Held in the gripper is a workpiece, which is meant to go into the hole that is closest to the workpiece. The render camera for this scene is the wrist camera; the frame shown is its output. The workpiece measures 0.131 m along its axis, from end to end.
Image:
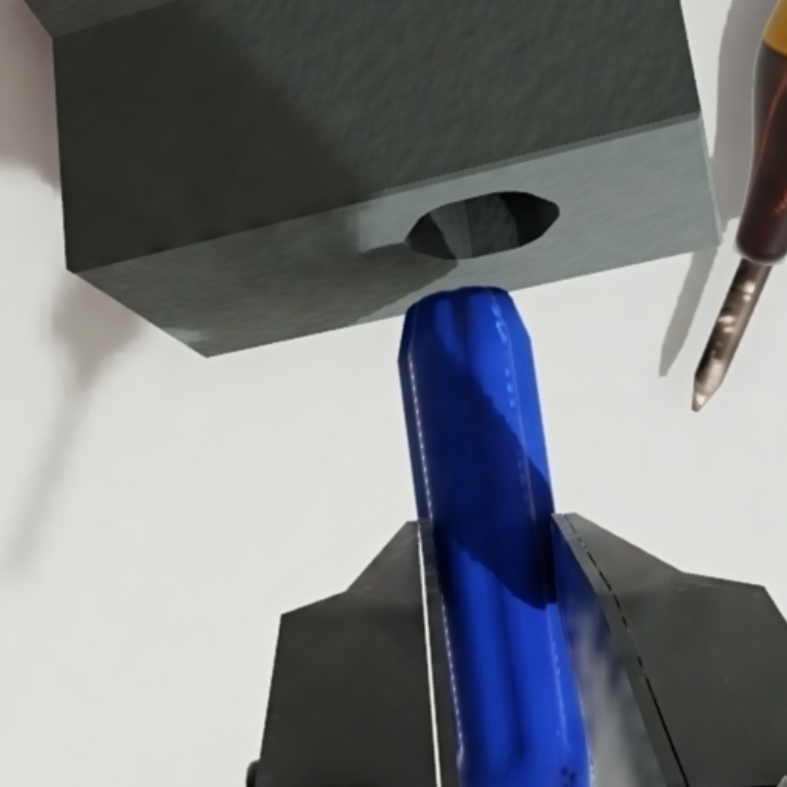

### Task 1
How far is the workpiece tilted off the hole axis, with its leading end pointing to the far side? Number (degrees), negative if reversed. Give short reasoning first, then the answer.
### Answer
If it were straight, the workpiece would be seen about 70° from end-on
It's seen about 80° from end-on
Its back end leans 80 - 70 = 10° to the far side, so its leading end points to the near side
Final answer: -10

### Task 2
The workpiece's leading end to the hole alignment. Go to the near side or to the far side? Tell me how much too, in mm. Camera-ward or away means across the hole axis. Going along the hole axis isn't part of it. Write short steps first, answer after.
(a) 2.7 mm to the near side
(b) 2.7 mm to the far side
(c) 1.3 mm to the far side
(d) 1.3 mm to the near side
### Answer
Leading end at (456, 292), hole at (481, 227)
Gap along the axis ≈ 5.7 mm
Pushed straight in, it lands at (449, 242)
Its miss has a component of 9.9 px to the far side
Scale that way ≈ 3.72 px/mm
Offset = 9.9 / 3.72 = 2.7 mm
Final answer: a

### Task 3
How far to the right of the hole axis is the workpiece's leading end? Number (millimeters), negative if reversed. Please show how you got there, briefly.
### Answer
Leading end at (456, 292), hole at (481, 227)
Gap along the axis ≈ 5.7 mm
Pushed straight in, it lands at (449, 242)
Its miss has a component of 34.0 px left
Scale that way ≈ 9.61 px/mm
Offset = 34.0 / 9.61 = 3.5 mm
Final answer: -3.5

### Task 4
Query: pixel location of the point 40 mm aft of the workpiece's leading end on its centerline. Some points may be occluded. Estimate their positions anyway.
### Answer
(508, 674)

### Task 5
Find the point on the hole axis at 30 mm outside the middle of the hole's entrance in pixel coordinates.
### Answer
(522, 508)

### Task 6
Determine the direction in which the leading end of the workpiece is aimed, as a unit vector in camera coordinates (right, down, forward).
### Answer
[-0.13, -0.99, 0.06]

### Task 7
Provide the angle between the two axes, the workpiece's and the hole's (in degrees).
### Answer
11 degrees
